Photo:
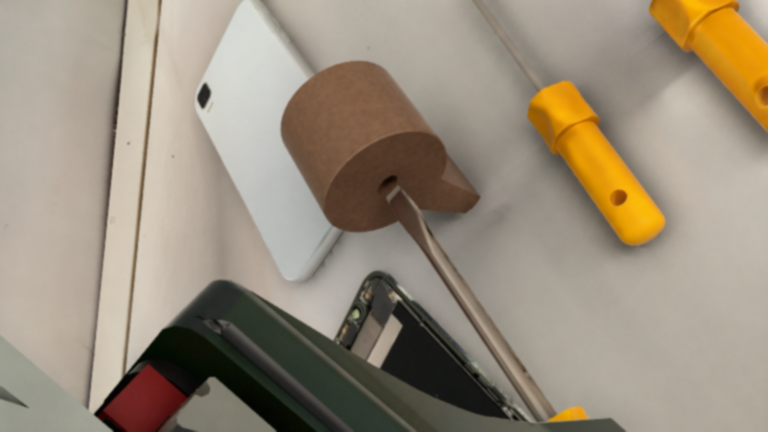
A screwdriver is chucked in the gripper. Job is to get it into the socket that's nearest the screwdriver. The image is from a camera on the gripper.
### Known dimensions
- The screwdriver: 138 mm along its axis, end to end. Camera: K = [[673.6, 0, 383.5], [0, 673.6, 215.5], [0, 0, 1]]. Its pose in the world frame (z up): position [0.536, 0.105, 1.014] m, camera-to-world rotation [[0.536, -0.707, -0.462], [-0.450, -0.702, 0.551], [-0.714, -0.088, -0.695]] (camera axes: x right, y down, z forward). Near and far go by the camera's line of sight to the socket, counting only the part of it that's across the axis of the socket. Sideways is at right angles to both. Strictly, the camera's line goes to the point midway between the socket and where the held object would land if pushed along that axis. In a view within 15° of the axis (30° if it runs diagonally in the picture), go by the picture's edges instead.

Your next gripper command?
Tilt the screwdriver's rear end 3.3 deg nearer to the camera, pivoting on its leading end. Move the screwdriver 0.6 mm further from the camera. Then guide it straight in.

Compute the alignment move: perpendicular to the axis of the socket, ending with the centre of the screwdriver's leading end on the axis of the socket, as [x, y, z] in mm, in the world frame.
[-0.5, 0.0, -0.4]

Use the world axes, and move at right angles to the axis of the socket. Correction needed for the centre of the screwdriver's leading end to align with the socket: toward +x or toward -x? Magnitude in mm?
0.5 mm -x

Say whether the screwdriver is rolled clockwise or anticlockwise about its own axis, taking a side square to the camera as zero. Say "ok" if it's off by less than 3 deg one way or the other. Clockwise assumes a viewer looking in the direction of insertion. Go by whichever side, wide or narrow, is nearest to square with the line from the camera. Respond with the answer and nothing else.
Anticlockwise

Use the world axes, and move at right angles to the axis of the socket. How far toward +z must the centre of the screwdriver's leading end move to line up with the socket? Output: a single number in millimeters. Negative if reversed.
-0.4

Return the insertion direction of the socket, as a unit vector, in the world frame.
[0.00, 1.00, 0.00]
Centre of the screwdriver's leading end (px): (392, 191)
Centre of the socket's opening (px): (387, 184)
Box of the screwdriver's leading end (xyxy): [385, 184, 400, 198]
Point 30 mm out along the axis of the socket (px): (434, 254)
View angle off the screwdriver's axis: 58.5 deg
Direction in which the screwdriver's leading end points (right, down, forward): [-0.47, -0.72, 0.50]
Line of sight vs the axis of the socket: 54.5 deg
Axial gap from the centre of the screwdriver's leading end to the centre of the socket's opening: 3.7 mm
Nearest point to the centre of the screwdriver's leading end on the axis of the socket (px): (392, 192)
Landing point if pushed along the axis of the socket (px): (387, 183)
